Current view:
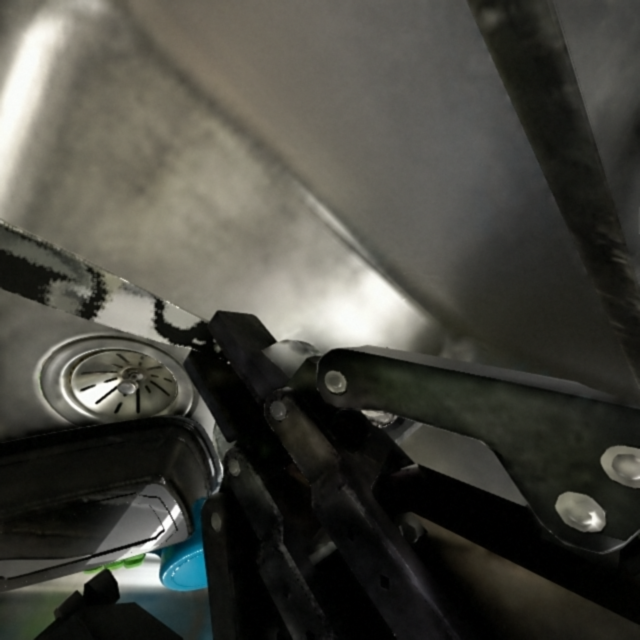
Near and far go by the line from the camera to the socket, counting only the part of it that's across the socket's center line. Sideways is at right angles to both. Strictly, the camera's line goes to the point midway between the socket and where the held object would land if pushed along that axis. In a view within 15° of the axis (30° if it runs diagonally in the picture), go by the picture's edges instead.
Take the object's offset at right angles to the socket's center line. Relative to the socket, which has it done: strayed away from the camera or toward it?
toward

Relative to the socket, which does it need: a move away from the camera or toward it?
away

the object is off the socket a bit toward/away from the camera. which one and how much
toward, 2.9 mm

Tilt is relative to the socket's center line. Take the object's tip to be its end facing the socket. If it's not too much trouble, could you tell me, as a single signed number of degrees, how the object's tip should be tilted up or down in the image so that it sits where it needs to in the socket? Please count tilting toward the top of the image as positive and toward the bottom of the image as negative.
+21°

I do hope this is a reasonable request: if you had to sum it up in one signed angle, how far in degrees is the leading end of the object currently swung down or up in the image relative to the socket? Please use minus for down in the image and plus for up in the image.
-21°

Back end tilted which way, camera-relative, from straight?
Away from the camera.

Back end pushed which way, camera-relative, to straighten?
Toward the camera.

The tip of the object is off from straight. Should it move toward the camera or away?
away
